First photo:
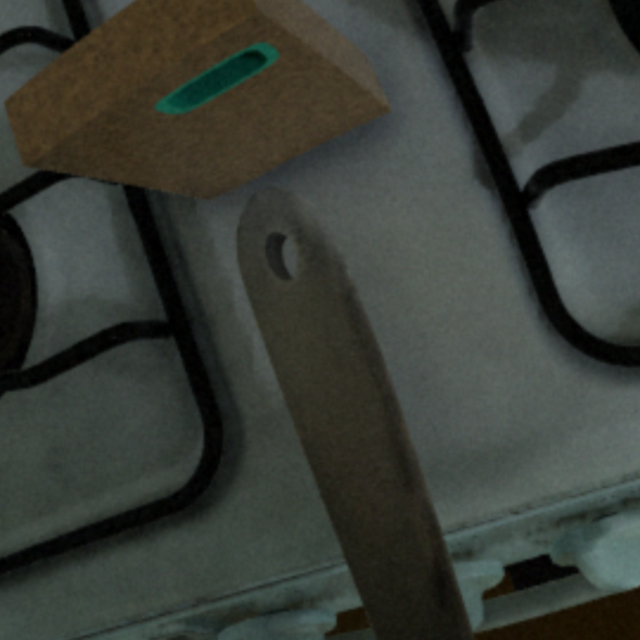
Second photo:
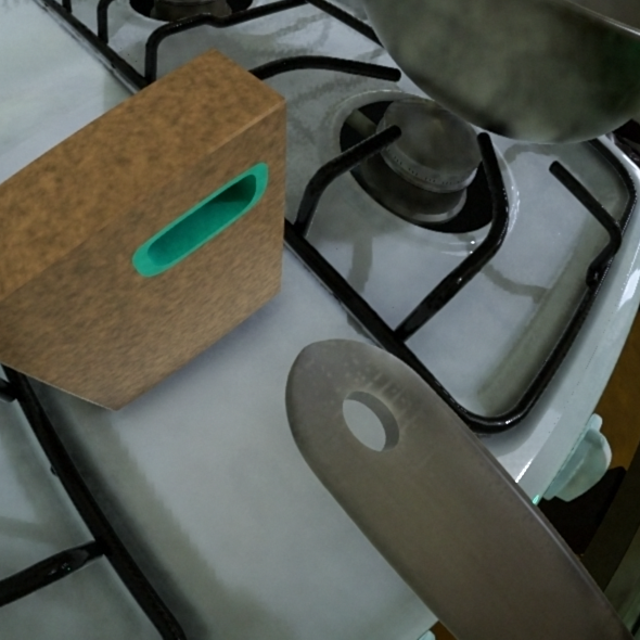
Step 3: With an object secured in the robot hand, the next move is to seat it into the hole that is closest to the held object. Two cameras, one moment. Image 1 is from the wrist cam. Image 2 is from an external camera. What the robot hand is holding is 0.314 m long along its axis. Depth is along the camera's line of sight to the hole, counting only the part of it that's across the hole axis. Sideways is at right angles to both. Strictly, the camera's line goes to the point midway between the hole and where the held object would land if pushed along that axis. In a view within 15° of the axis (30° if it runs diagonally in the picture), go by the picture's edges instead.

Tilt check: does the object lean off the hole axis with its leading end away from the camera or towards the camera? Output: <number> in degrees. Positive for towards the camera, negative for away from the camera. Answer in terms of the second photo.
-1
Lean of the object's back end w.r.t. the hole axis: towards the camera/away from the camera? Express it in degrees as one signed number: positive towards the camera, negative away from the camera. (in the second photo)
1
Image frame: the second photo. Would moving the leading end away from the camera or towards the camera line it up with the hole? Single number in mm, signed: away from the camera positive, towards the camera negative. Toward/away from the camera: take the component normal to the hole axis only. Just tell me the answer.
-4
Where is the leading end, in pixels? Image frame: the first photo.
(264, 193)
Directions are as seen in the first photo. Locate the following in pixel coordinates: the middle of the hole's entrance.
(217, 80)
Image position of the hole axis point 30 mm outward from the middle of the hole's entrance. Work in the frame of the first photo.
(262, 192)
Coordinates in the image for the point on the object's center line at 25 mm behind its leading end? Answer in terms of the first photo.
(302, 293)
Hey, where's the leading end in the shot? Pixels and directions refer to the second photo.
(303, 352)
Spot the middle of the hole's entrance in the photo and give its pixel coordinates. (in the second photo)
(205, 222)
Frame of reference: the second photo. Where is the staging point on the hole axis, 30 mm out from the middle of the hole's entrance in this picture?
(317, 345)
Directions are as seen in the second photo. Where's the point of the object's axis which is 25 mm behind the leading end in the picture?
(399, 462)
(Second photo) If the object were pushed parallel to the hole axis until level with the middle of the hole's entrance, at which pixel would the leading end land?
(202, 239)
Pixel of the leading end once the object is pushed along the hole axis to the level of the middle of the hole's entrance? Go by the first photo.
(223, 88)
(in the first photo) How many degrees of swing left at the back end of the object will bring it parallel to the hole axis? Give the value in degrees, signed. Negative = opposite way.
0
